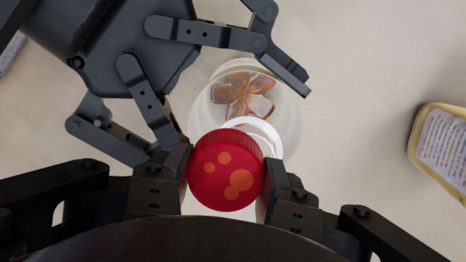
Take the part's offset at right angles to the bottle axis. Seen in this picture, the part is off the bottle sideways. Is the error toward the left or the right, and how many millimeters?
Toward the left, 8 mm
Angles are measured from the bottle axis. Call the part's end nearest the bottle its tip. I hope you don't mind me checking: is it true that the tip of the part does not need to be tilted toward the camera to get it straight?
Yes
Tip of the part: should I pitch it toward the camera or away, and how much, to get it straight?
Away, 7°
